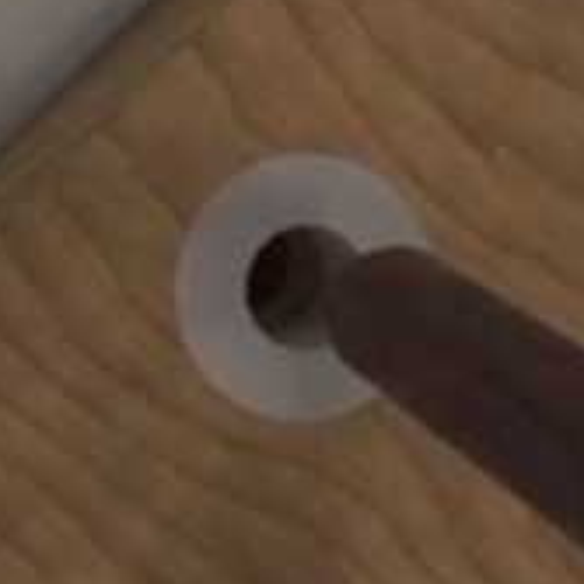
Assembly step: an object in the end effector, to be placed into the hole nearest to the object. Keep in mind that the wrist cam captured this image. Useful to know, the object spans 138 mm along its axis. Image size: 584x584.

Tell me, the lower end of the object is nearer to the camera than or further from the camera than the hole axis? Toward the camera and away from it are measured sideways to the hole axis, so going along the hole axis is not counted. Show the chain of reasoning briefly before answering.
Leading end at (378, 303), hole at (307, 288)
Gap along the axis ≈ 28.0 mm
Pushed straight in, it lands at (274, 267)
Its miss has a component of 38.0 px nearer to the camera
Scale that way ≈ 10.82 px/mm
Offset = 38.0 / 10.82 = 3.5 mm
=> nearer
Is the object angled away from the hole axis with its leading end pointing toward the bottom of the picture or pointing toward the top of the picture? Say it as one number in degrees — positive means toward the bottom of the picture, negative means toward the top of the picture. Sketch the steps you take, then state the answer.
Leading end at (378, 303)
30 mm back along its center line: (517, 398)
If it were straight, that would be at (521, 353)
The difference has a component of 43.3 px toward the bottom of the picture
At about 14.47 px/mm, that's 43.3 / 14.47 = 3.0 mm
Its tail end leans asin(3.0 / 30) = 6° that way, so its leading end points toward the top of the picture
=> -6
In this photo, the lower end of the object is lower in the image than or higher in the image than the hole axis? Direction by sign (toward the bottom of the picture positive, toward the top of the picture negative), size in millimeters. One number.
-0.8
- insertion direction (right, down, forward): [-0.44, -0.17, 0.88]
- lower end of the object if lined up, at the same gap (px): (414, 327)
